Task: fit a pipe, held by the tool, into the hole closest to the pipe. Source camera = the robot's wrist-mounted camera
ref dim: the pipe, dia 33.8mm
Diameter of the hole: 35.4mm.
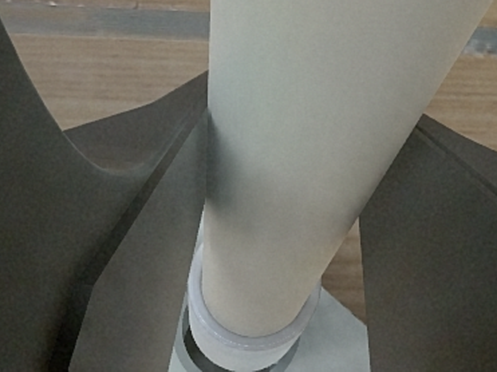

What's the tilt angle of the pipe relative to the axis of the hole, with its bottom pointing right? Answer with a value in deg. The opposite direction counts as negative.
0

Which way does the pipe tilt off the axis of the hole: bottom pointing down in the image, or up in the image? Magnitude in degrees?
Up, 2 deg

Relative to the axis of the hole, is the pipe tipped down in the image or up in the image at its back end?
Down
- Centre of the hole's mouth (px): [237, 324]
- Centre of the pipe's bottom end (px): [245, 312]
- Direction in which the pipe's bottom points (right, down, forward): [-0.14, 0.49, 0.86]
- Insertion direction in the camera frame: [-0.14, 0.52, 0.84]
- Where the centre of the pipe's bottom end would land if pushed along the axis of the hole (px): [241, 327]
